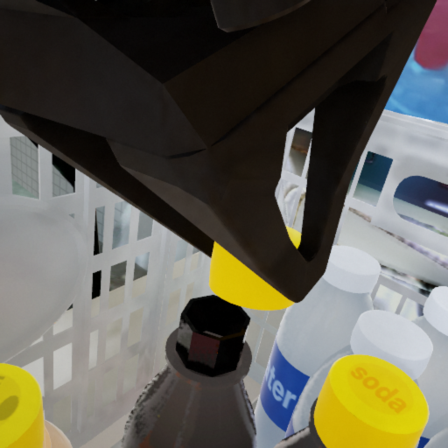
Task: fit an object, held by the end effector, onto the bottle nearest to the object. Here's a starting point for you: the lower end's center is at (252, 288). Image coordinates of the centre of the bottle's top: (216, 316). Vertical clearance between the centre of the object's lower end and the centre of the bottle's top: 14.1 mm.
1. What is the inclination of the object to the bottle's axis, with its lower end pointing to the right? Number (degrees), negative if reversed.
+3

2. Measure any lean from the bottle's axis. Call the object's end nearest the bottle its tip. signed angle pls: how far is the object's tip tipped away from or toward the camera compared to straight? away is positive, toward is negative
-9°

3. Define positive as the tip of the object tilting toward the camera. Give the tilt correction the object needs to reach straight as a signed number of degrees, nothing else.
-9
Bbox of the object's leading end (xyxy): [208, 270, 296, 310]
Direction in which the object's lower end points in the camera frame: [-0.15, 0.95, 0.28]
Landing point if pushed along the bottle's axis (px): (244, 323)
